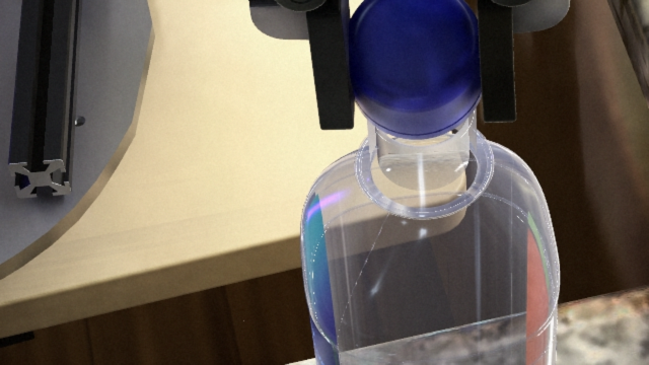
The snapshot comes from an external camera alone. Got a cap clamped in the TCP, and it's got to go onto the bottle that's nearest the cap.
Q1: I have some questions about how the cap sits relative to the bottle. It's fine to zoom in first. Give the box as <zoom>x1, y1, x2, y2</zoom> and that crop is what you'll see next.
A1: <zoom>250, 0, 520, 270</zoom>
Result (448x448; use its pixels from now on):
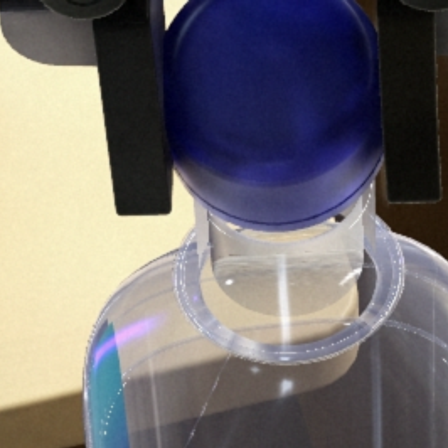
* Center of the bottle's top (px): [283, 182]
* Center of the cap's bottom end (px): [277, 123]
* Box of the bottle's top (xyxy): [192, 115, 375, 251]
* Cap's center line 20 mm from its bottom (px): [269, 76]
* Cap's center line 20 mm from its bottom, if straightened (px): [272, 19]
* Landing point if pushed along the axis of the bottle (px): [280, 179]
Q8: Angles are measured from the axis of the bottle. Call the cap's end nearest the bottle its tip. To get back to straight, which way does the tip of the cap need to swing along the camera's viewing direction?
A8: Toward the camera
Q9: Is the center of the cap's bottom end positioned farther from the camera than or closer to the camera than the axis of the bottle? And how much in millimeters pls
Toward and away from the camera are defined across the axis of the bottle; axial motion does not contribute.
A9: Farther, 1 mm
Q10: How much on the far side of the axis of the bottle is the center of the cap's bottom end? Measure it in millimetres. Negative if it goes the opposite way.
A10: 1
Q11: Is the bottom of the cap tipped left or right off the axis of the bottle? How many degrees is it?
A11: Right, 2 degrees
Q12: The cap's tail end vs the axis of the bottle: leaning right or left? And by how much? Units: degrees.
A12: Left, 2 degrees
